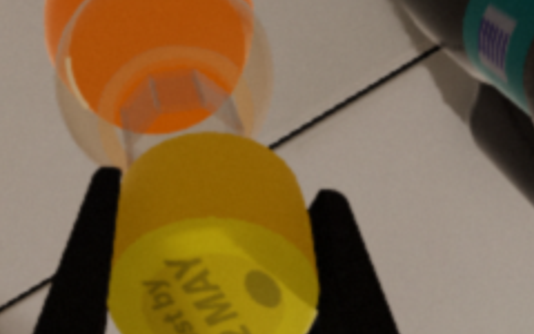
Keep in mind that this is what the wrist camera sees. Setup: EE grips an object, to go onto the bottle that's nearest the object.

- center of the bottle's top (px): [187, 158]
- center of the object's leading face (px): [209, 208]
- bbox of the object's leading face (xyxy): [116, 131, 302, 277]
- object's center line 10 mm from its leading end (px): [210, 257]
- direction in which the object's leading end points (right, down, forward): [0.04, -0.45, 0.89]
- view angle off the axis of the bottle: 30°
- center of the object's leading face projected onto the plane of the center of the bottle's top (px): [186, 130]
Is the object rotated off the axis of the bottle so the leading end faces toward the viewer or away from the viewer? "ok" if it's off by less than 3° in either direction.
toward
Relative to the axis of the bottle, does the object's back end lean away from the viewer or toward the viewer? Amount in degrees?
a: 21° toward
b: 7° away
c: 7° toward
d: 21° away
b
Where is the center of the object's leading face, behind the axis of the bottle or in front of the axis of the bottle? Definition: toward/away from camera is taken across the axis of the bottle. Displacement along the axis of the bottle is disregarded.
in front
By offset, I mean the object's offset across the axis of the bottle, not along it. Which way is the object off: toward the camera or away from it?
Toward the camera, 5.4 mm.
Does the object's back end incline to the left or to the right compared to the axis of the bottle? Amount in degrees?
left, 10°
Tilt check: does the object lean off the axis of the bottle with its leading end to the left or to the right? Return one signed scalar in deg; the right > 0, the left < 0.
10
